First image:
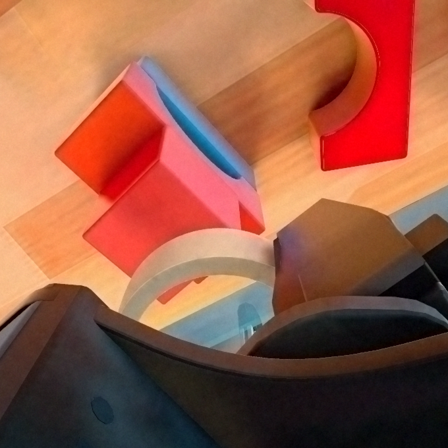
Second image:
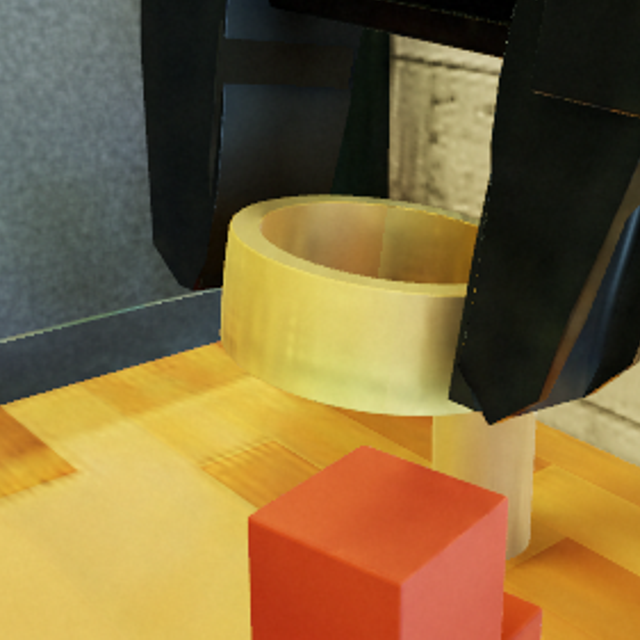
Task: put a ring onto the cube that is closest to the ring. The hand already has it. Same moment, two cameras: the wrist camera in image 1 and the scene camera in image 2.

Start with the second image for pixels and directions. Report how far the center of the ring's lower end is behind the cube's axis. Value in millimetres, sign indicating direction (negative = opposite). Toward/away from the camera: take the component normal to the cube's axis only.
-14.4

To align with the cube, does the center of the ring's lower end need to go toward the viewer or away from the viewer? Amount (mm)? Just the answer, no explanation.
14.4 mm away

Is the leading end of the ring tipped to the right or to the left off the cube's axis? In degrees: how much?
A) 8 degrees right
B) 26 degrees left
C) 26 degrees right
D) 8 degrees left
D

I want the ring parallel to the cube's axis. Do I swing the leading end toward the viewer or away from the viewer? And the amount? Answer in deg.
1 degree away
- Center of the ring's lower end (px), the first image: (219, 321)
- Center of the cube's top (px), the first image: (161, 239)
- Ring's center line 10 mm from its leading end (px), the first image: (220, 345)
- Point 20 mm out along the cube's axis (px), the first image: (155, 280)
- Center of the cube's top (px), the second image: (380, 504)
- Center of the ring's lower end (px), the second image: (377, 347)
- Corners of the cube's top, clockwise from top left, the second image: (243, 515), (363, 440), (511, 493), (401, 583)
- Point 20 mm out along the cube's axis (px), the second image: (379, 385)
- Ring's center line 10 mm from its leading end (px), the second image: (387, 275)
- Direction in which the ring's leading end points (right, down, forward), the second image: [-0.14, 0.93, 0.33]
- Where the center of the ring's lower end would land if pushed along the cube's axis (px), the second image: (378, 557)
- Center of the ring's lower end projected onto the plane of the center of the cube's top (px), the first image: (217, 248)
